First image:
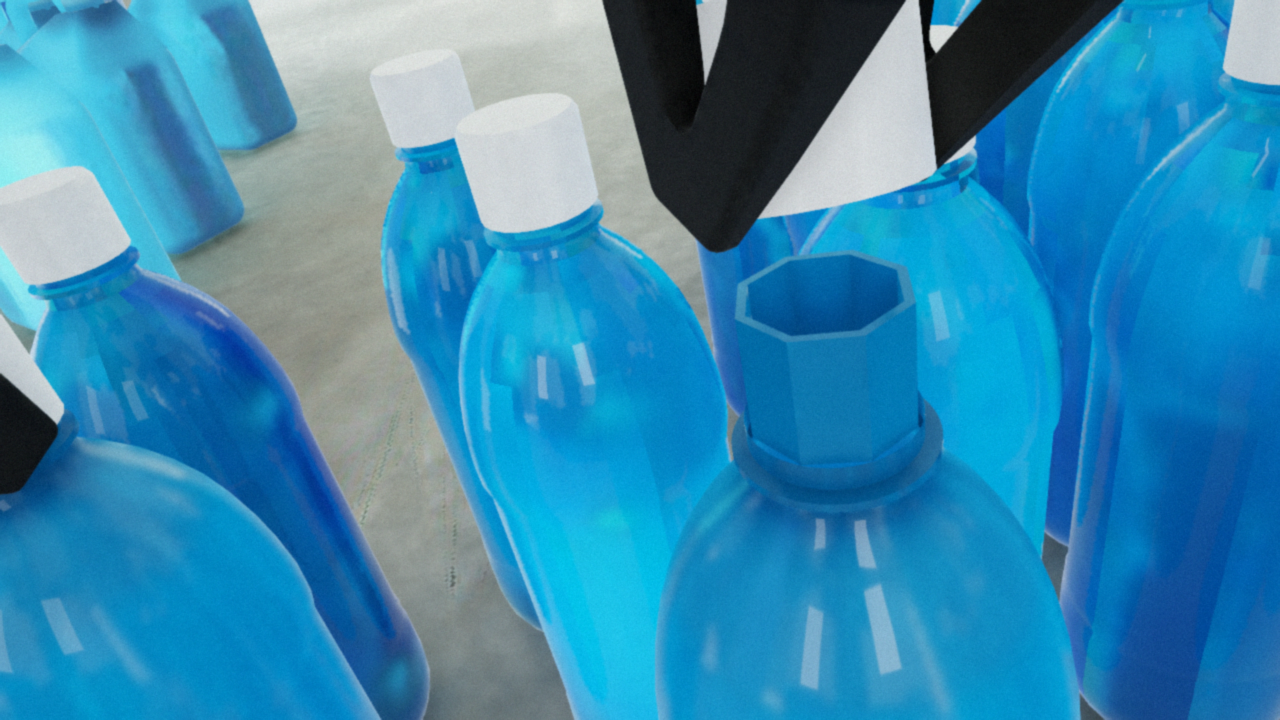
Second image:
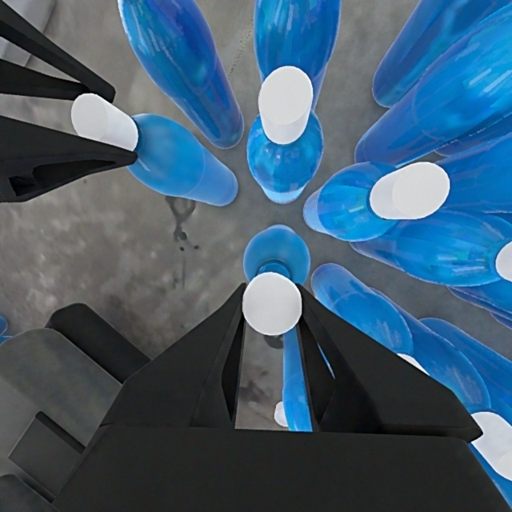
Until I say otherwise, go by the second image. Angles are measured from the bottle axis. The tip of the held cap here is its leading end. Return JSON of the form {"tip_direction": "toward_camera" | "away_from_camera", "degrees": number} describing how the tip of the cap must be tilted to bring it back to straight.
{"tip_direction": "toward_camera", "degrees": 14.4}

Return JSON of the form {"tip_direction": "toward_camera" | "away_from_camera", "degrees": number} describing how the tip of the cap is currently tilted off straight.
{"tip_direction": "away_from_camera", "degrees": 14.4}

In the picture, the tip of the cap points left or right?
left
